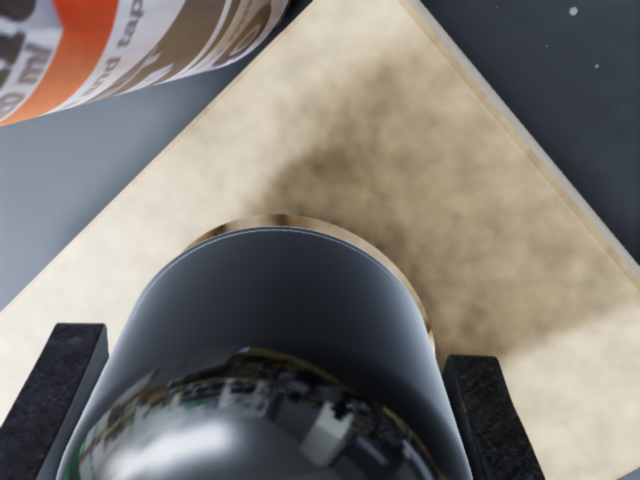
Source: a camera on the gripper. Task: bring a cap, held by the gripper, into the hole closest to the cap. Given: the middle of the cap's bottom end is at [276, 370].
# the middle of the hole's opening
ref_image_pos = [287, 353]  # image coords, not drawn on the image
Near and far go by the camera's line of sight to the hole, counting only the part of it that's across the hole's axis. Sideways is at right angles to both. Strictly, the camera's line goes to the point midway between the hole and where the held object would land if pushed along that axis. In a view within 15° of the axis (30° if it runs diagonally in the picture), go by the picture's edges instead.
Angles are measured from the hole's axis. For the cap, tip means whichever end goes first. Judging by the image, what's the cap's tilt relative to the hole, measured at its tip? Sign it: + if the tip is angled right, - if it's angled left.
-11.5°
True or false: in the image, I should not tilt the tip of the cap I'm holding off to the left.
True
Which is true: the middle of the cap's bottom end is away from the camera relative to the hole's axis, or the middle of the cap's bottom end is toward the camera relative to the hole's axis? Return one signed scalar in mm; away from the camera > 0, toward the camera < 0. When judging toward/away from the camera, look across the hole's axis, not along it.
-3.1
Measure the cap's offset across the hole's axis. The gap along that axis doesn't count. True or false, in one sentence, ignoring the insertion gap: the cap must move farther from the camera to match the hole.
True, it must move farther from the camera.
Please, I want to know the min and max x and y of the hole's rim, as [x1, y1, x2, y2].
[151, 214, 435, 474]
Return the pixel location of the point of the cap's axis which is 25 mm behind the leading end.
[270, 468]
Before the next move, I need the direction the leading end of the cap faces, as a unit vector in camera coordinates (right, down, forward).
[-0.02, -0.36, 0.93]
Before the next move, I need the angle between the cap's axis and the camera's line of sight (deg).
31.9°
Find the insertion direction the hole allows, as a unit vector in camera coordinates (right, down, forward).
[0.18, -0.33, 0.93]
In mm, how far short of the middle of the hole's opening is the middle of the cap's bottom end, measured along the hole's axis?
11.5 mm
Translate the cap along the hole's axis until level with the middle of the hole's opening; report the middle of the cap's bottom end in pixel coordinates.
[291, 339]
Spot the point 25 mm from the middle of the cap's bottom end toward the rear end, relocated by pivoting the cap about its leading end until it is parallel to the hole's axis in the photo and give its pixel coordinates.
[232, 462]
